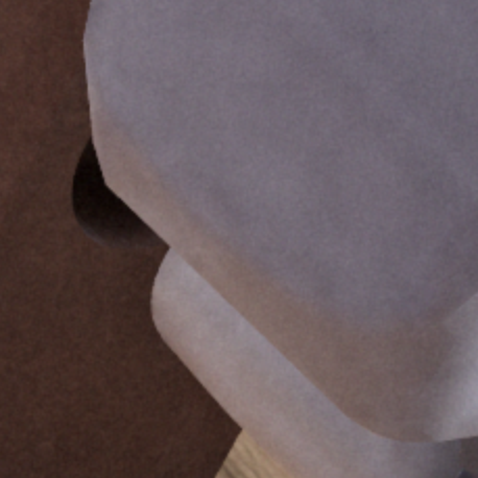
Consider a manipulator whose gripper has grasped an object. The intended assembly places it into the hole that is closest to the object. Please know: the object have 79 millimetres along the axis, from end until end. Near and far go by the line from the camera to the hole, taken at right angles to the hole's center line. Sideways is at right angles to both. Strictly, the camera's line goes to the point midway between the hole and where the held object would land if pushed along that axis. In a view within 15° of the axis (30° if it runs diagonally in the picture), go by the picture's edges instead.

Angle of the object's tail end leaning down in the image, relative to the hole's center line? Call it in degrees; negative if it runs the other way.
0.6
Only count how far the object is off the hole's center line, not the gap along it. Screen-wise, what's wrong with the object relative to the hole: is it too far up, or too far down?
It's too far down on the screen.
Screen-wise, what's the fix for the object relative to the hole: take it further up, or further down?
Take it further up on the screen.
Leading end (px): (248, 257)
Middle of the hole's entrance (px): (175, 154)
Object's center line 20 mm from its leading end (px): (354, 360)
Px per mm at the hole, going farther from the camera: 4.6
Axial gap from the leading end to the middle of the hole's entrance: 17.7 mm
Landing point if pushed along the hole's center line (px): (162, 176)
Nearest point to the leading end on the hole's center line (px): (261, 234)
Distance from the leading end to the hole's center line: 3.4 mm
